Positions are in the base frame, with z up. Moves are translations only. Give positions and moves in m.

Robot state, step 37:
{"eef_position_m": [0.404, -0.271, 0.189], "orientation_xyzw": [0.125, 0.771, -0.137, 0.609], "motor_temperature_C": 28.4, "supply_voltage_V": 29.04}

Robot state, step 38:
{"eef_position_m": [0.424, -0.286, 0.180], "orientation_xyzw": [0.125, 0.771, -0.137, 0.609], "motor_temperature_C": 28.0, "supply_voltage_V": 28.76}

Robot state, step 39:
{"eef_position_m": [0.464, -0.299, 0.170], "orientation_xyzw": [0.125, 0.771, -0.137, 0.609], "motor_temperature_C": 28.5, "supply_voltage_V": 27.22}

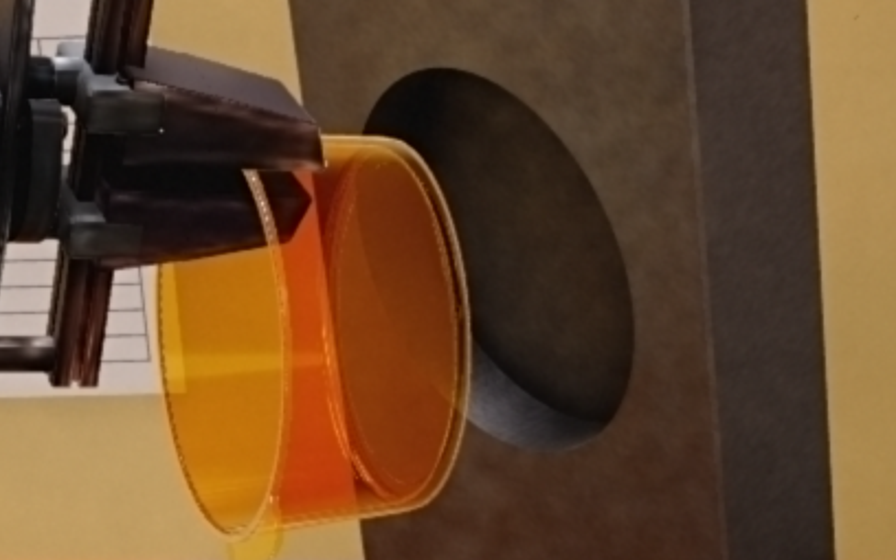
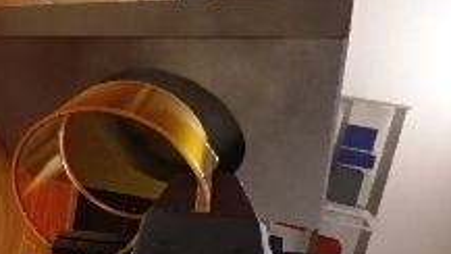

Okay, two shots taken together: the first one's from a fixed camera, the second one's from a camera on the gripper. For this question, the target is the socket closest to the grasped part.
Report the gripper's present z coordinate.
0.170
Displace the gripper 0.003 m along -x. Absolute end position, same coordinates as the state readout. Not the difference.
[0.461, -0.299, 0.170]
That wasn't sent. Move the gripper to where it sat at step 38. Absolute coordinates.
[0.424, -0.286, 0.180]
